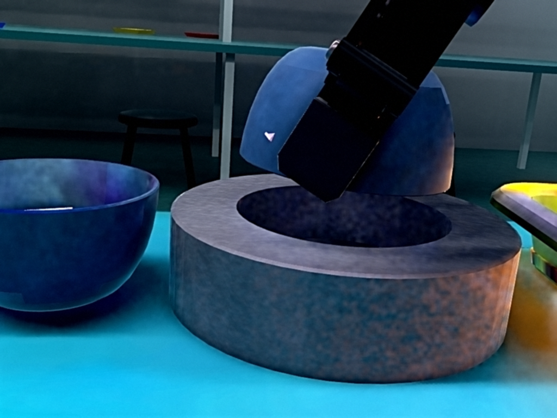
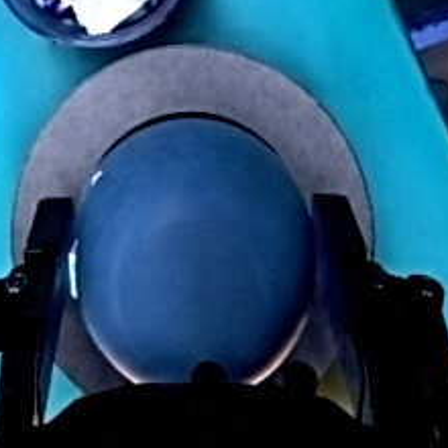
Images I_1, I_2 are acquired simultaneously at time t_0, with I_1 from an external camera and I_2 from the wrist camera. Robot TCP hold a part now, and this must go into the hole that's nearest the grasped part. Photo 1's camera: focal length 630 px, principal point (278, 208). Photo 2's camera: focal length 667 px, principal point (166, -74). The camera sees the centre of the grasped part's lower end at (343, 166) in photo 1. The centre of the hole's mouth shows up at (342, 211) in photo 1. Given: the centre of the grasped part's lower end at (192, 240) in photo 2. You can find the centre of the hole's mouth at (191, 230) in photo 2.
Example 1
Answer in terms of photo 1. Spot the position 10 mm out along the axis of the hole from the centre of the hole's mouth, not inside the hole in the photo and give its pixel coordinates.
(346, 179)

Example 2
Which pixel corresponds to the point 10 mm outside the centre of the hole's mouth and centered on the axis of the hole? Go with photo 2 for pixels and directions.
(191, 240)

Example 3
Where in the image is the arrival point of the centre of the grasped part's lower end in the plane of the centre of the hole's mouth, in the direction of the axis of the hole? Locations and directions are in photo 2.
(191, 225)

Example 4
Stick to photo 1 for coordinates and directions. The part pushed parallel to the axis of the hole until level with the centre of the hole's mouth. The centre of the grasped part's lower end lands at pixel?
(339, 211)

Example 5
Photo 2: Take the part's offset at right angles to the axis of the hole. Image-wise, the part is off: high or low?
High

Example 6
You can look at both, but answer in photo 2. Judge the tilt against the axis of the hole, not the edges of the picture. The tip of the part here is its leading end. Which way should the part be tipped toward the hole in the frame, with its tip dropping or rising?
dropping

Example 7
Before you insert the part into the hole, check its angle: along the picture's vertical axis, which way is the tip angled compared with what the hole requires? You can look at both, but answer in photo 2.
Up

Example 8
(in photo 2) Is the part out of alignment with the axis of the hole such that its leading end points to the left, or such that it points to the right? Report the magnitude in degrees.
left, 1°
